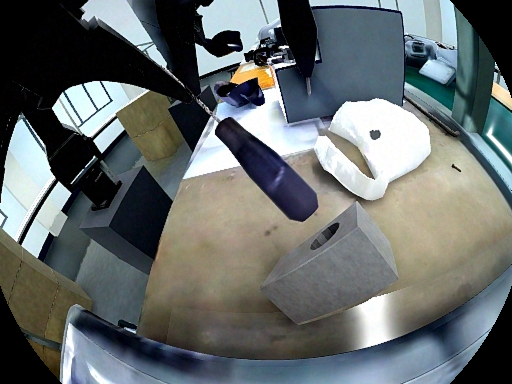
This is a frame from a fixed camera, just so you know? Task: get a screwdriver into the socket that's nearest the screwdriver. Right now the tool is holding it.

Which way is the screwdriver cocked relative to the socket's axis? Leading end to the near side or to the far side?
Near side
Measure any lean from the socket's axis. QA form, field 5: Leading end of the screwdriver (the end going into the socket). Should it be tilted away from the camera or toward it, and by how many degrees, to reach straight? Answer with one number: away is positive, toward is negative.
2°
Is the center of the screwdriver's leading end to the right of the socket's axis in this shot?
Yes
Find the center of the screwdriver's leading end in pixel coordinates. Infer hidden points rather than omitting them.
[310, 214]
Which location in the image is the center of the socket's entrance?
[324, 236]
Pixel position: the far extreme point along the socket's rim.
[321, 232]
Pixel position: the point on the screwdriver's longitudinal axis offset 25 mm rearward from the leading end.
[269, 171]
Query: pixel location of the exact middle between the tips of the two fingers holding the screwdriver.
[191, 94]
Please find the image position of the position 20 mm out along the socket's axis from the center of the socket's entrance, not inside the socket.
[292, 201]
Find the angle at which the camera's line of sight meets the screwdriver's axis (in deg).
84
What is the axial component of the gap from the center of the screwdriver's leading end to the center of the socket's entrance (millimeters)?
11.1
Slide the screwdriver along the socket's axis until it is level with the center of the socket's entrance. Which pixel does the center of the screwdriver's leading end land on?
[327, 233]
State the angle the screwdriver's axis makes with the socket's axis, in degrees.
2
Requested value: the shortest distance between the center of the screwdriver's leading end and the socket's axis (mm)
1.7
